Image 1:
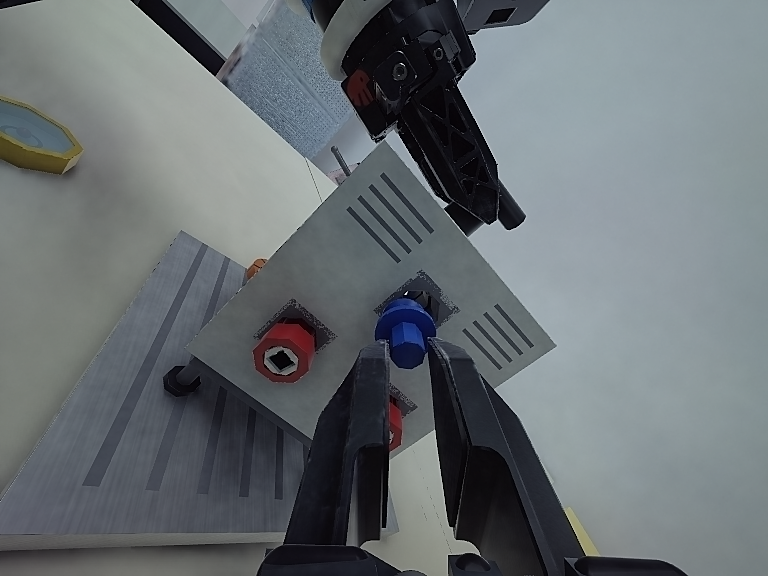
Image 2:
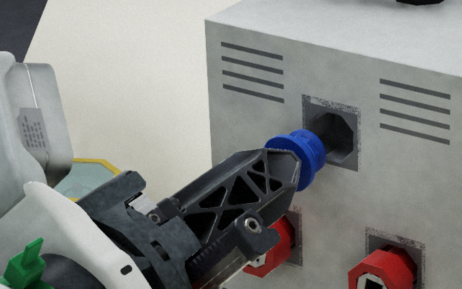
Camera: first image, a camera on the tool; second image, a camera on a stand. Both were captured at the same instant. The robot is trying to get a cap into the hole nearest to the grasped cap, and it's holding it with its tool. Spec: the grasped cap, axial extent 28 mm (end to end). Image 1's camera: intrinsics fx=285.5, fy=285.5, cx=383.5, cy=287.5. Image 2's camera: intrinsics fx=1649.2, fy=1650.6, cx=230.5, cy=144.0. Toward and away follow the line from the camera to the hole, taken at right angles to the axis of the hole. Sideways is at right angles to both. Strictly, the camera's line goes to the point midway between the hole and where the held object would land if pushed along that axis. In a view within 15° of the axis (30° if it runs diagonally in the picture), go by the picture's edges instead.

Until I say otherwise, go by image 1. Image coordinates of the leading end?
(403, 315)
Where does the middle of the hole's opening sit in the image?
(415, 311)
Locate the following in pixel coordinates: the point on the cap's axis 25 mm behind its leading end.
(407, 350)
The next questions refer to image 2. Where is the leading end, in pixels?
(309, 148)
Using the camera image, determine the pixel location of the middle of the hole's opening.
(331, 136)
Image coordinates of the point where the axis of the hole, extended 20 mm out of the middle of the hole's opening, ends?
(302, 155)
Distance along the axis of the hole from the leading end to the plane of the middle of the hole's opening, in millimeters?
8 mm
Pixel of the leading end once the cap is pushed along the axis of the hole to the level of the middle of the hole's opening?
(320, 141)
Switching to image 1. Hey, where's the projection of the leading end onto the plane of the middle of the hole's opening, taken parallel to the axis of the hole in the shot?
(401, 308)
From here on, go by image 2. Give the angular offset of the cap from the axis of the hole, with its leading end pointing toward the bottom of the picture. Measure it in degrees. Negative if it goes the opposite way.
-2
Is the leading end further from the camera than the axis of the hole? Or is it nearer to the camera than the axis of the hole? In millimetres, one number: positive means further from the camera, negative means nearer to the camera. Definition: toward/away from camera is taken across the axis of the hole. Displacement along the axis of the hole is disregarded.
6
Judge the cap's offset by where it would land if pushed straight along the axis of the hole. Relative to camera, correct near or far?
Near
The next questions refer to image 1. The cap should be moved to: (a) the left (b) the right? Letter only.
b
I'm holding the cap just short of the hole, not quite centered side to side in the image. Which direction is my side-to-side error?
Leftward.
